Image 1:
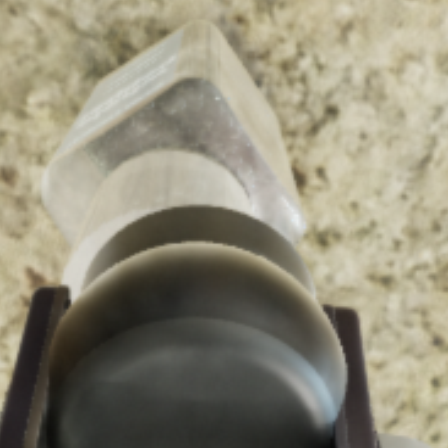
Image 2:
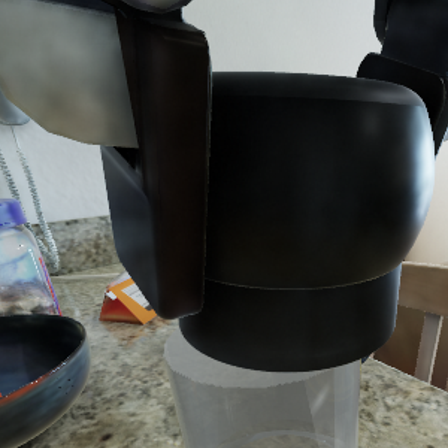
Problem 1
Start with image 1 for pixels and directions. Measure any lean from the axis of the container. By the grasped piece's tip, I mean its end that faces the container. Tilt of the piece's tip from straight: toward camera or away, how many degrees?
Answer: Toward, 5.1°
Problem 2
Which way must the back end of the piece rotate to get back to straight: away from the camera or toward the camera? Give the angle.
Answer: Toward the camera, 5.1°
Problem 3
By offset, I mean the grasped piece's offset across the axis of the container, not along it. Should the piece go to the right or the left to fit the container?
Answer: It should go to the left.
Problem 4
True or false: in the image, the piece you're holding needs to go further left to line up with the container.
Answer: True
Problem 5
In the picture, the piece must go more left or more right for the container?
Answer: More left
